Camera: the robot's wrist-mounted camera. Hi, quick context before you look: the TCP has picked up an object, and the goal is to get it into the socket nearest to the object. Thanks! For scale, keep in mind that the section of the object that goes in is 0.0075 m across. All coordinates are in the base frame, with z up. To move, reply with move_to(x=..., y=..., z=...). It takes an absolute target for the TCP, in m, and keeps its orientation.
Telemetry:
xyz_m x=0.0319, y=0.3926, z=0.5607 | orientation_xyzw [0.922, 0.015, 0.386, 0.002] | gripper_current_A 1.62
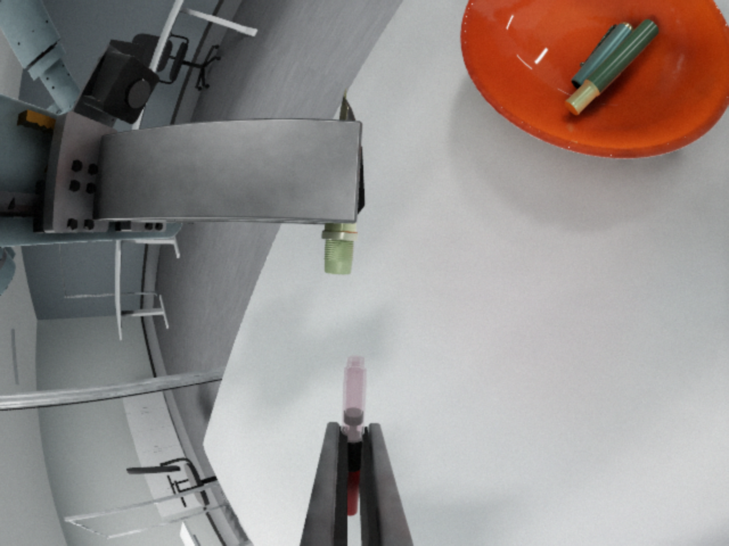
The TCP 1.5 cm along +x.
move_to(x=0.0469, y=0.3926, z=0.5607)
